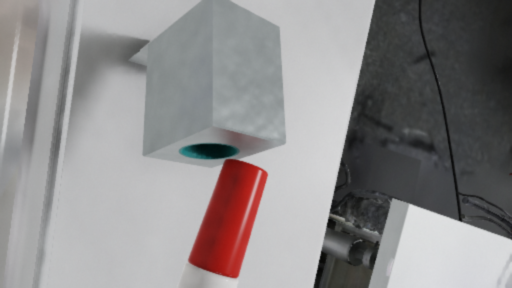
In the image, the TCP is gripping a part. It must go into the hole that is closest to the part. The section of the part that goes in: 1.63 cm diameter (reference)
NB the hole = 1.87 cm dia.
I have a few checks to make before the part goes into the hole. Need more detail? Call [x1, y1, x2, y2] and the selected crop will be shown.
[90, 48, 330, 288]
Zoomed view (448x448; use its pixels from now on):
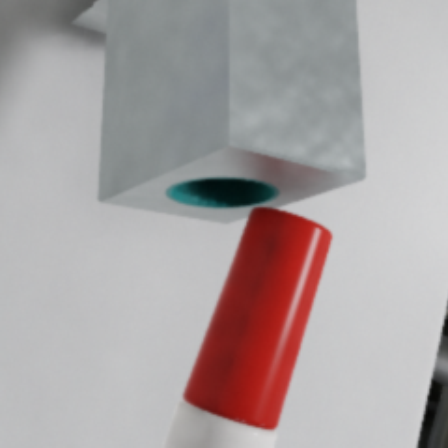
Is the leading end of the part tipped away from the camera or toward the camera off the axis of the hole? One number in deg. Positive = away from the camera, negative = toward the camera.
-4
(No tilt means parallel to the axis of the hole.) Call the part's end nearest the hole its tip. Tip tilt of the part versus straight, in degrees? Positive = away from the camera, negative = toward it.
-4°
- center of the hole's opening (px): (222, 193)
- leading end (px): (292, 220)
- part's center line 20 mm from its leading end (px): (257, 328)
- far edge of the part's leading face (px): (291, 227)
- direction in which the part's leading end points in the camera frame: [0.30, -0.92, 0.23]
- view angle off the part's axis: 80 degrees
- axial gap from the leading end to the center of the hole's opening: 5 mm
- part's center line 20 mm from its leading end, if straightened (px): (295, 333)
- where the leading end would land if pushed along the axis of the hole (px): (291, 192)
